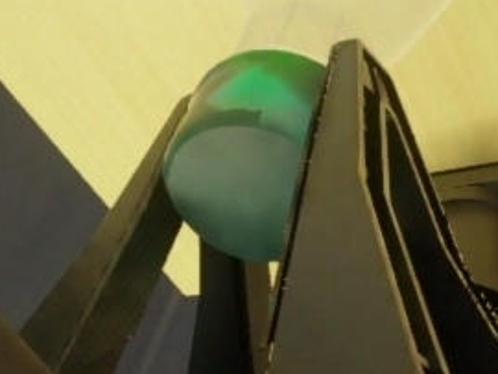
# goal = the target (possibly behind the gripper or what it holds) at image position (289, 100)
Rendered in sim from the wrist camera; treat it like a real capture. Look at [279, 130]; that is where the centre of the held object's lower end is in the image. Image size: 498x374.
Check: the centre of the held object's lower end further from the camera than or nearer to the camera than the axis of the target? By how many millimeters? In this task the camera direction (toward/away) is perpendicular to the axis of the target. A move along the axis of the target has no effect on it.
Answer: Further, 2.4 mm
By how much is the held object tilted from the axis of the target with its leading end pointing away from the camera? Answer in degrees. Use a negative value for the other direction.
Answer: 9
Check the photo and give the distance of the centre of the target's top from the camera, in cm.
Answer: 14.7 cm
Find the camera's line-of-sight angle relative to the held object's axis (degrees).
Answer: 37°
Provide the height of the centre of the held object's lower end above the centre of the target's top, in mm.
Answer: 5.2 mm
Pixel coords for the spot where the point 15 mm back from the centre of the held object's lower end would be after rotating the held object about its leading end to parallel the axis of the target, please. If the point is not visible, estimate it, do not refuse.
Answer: [253, 192]
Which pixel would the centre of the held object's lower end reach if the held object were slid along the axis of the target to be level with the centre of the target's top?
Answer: [286, 110]
